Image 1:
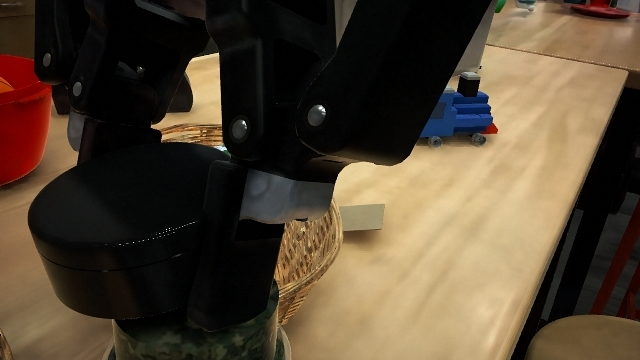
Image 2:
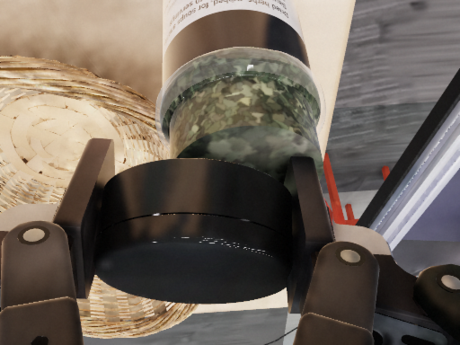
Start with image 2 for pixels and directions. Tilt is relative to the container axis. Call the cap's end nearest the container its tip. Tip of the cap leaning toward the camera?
Yes
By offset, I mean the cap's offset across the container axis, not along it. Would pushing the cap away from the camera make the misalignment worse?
Yes
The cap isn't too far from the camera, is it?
Yes, it is.
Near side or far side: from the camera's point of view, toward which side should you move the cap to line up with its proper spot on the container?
Near side
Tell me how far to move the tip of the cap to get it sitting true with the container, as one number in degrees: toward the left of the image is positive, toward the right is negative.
5°
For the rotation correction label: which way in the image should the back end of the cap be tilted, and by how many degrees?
Right, 5°
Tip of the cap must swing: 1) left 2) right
1
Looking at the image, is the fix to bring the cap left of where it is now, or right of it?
The fix is to bring it right.
